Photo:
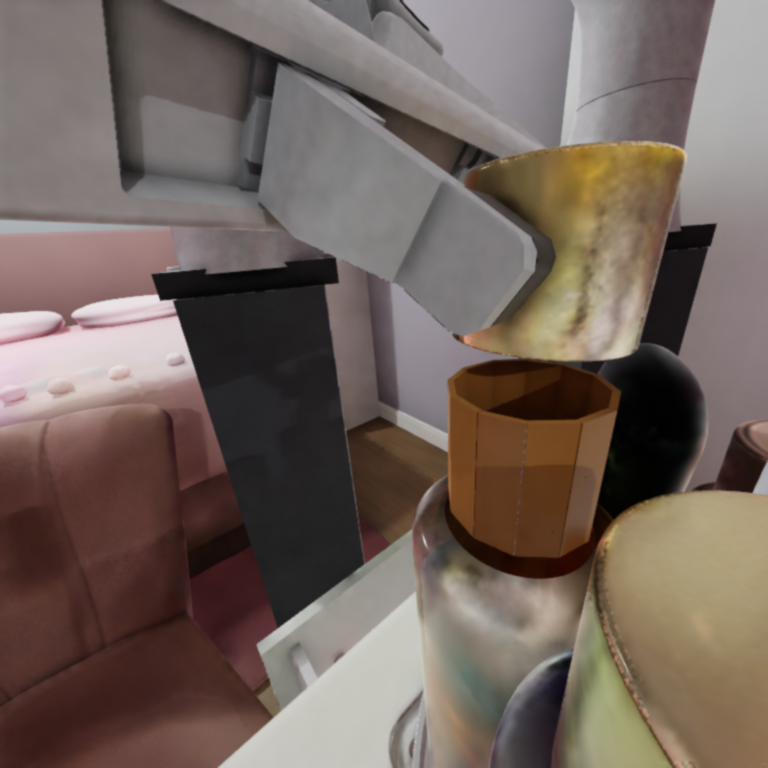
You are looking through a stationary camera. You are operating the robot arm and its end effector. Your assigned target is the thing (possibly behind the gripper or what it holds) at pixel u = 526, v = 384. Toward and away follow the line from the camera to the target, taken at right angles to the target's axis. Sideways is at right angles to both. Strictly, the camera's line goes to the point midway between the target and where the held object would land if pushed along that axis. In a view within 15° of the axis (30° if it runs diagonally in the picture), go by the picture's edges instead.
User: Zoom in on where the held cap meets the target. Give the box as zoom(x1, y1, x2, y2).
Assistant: zoom(300, 130, 740, 570)
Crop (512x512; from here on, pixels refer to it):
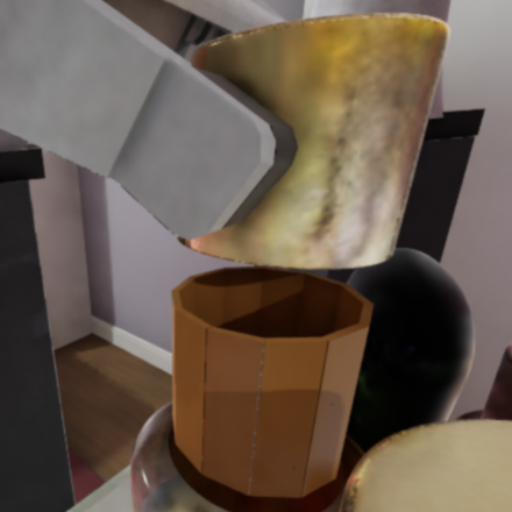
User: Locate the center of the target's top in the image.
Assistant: [264, 295]
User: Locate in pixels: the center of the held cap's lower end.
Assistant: [274, 240]
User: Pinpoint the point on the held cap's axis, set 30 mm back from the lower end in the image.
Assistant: [300, 76]
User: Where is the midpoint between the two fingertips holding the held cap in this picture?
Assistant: [311, 186]
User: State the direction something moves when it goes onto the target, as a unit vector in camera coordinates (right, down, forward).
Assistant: [0.08, 0.92, 0.39]
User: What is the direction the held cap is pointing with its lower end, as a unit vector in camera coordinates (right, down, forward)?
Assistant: [0.02, 0.93, 0.37]
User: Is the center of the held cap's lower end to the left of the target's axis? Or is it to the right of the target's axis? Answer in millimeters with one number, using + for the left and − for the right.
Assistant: -1
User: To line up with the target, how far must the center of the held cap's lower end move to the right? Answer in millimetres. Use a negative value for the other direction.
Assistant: -1
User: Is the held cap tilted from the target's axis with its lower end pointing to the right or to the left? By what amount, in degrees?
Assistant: left, 2.9°
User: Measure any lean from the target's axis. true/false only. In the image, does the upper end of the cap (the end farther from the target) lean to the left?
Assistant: false
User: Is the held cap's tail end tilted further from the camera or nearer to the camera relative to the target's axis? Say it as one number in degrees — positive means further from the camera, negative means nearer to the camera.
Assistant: +2.5
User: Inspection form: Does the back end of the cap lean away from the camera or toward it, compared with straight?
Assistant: The back end leans 2.5° away from the camera.
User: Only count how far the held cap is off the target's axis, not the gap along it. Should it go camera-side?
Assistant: Yes.
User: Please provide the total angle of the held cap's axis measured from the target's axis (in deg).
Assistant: 3.8°
